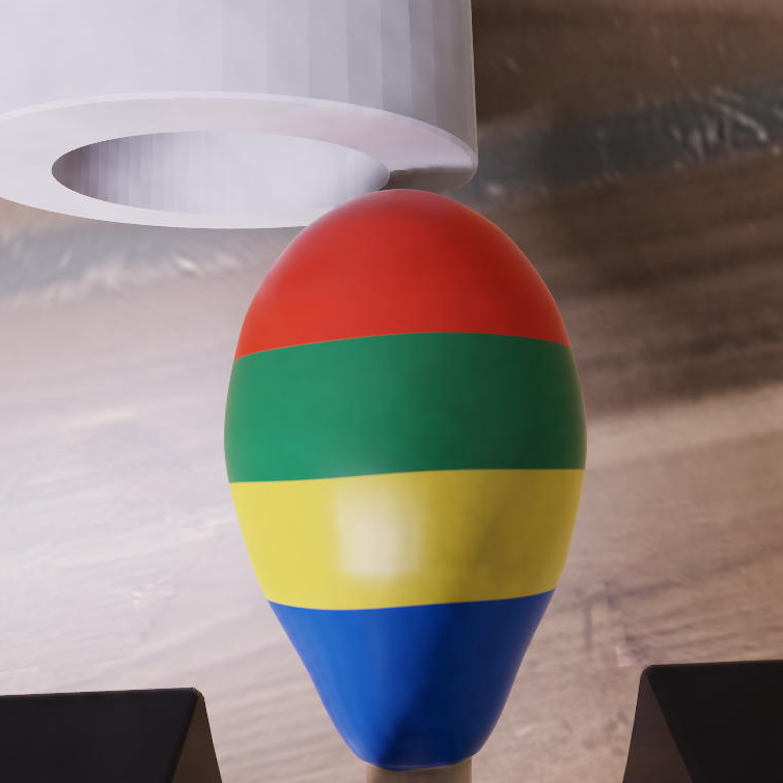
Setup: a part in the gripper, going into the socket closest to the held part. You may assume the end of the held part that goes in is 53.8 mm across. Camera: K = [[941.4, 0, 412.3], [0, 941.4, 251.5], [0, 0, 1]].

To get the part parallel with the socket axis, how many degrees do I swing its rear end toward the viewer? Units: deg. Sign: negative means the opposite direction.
-6
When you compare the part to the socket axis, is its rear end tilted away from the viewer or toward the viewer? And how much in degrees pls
Toward, 6 degrees
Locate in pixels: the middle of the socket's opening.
[226, 179]
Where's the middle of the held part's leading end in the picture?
[396, 196]
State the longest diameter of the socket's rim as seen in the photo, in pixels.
337 px
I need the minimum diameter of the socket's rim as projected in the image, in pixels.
83 px
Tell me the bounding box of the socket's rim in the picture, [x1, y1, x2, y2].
[52, 131, 389, 214]
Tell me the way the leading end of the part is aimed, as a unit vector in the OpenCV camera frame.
[-0.05, -0.96, 0.27]
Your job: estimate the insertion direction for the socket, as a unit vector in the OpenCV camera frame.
[-0.03, -0.98, 0.17]
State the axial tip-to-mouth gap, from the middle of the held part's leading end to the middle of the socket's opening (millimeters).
4 mm
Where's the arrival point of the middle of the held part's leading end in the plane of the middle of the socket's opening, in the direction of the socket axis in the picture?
[395, 175]
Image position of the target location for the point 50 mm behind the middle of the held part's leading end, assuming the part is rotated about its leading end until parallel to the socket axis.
[405, 495]
